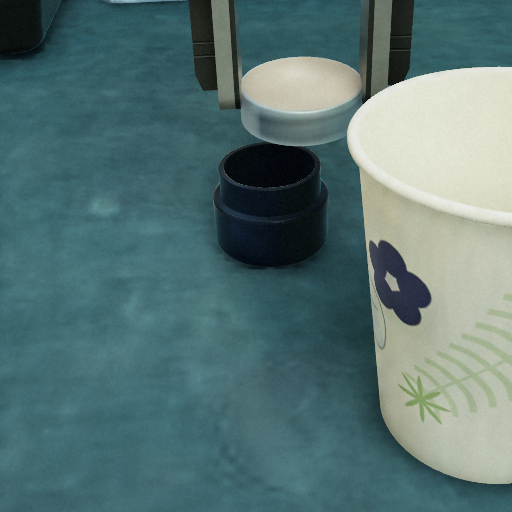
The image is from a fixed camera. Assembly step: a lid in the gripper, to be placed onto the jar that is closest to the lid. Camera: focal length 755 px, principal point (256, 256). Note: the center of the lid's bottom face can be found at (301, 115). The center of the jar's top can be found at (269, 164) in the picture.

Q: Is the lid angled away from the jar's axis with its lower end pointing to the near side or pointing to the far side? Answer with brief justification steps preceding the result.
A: Lower end at (301, 115)
10 mm back along its center line: (301, 88)
If it were straight, that would be at (300, 87)
The difference has a component of 0.8 px to the near side
At about 1.21 px/mm, that's 0.8 / 1.21 = 0.7 mm
Its top leans asin(0.7 / 10) = 4° that way, so its lower end points to the far side
=> far side
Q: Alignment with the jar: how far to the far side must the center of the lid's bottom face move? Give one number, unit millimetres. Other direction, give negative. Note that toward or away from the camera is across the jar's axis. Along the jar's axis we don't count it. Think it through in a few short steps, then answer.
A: Lower end at (301, 115), jar at (269, 164)
Gap along the axis ≈ 19.6 mm
Pushed straight on, it lands at (301, 167)
Its miss has a component of 4.0 px to the near side
Scale that way ≈ 1.37 px/mm
Offset = 4.0 / 1.37 = 2.9 mm
=> 2.9
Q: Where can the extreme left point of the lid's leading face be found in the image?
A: (241, 117)
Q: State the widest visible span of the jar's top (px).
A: 102
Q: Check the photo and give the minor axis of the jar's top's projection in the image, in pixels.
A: 49
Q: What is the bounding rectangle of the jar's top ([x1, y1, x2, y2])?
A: [218, 141, 320, 190]
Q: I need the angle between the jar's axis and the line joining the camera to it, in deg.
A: 62
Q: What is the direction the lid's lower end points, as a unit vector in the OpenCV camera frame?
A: [0.05, 0.78, 0.63]
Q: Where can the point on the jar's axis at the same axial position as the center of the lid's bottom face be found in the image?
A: (267, 113)
